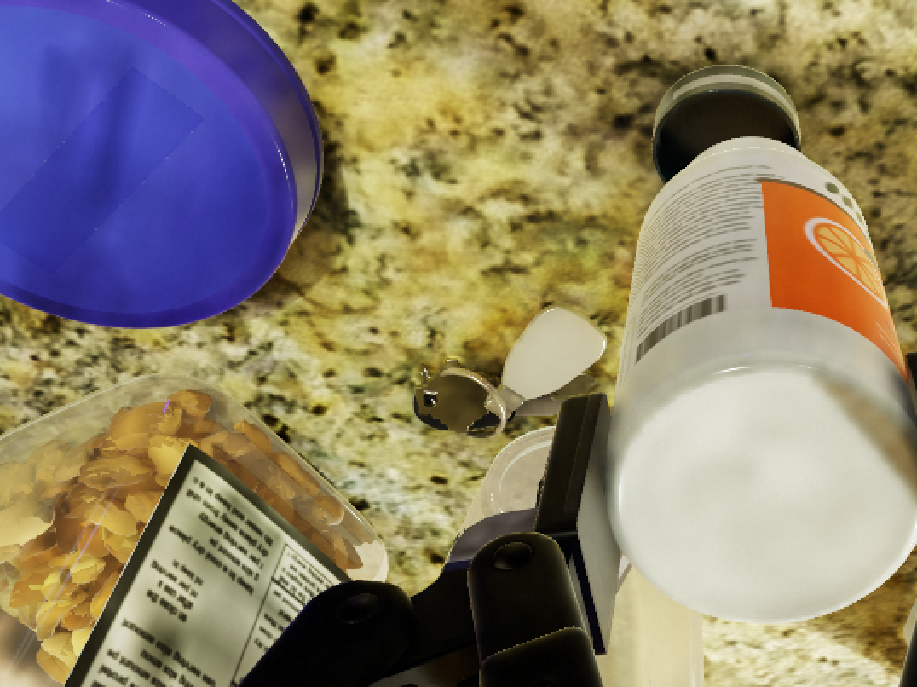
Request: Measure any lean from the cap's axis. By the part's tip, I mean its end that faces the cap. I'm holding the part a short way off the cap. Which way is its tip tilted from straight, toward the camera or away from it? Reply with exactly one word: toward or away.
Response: away
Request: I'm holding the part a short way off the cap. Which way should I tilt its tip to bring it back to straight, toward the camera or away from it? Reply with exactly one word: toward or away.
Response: toward
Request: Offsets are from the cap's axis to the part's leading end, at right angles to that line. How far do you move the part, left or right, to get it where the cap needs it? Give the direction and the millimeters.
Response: 6 mm left
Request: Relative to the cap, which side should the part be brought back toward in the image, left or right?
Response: Left
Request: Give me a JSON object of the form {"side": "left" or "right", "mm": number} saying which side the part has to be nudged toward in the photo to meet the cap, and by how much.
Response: {"side": "left", "mm": 6}
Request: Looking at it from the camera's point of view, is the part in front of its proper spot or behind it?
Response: front
